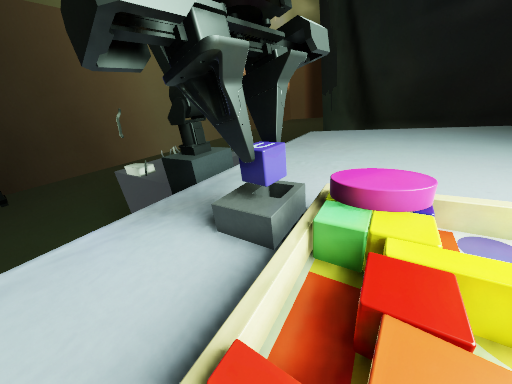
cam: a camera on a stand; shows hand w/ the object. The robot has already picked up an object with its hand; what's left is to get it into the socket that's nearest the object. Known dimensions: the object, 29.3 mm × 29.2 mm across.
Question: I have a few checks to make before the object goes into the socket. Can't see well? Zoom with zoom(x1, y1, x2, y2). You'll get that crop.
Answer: zoom(220, 130, 320, 230)
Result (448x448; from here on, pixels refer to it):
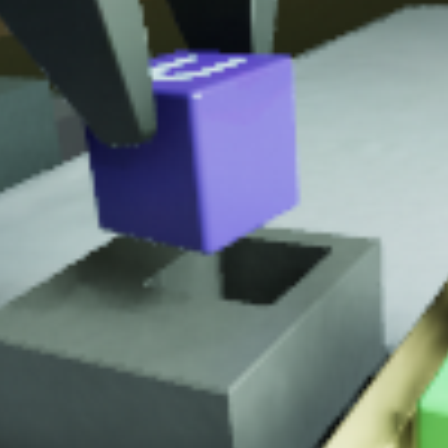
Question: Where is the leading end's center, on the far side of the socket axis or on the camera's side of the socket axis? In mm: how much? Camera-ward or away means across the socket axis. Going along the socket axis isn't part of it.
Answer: Can't tell exactly from this view: probably between 8.0 mm to the camera's side and 2.0 mm to the far side. I'd look again from closer, or from another side.
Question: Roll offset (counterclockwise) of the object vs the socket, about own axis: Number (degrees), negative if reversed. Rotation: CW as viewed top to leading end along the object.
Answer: -9.1
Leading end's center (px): (199, 218)
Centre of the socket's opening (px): (239, 266)
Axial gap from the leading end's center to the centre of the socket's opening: 13.2 mm
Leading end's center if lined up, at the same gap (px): (233, 206)
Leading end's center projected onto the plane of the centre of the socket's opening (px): (205, 279)
